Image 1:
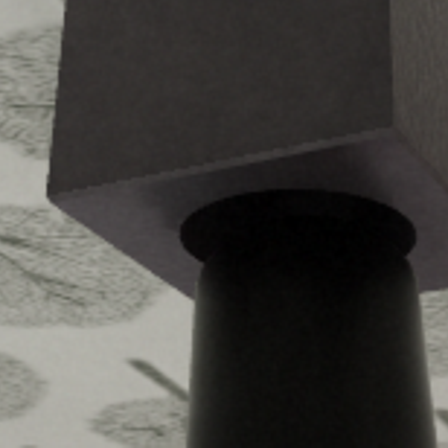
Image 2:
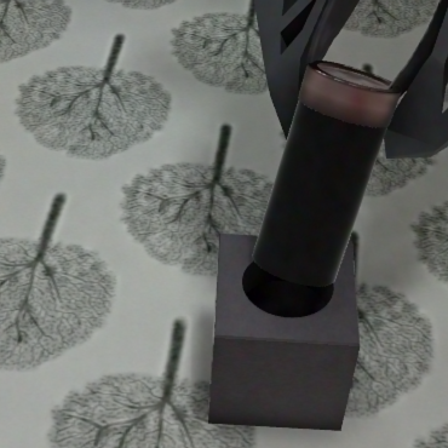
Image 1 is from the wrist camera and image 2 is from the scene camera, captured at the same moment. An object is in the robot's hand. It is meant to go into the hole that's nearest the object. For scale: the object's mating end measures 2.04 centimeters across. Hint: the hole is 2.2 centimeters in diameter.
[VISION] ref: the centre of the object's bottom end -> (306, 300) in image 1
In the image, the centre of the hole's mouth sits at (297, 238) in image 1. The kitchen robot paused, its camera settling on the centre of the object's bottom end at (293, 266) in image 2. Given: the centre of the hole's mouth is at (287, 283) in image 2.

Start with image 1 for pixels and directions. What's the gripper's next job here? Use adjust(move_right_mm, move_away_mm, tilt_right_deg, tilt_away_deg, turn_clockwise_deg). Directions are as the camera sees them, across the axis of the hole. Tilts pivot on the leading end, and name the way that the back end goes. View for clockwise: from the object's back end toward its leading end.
adjust(-0.8, 0.2, -1, 25, 0)
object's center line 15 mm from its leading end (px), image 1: (310, 431)
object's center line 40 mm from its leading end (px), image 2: (346, 102)
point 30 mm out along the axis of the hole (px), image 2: (301, 187)
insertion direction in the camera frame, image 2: [-0.04, 0.66, 0.75]
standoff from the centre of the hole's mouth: 6 mm
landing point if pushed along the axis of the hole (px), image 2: (291, 284)
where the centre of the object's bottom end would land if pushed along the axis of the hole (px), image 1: (306, 237)
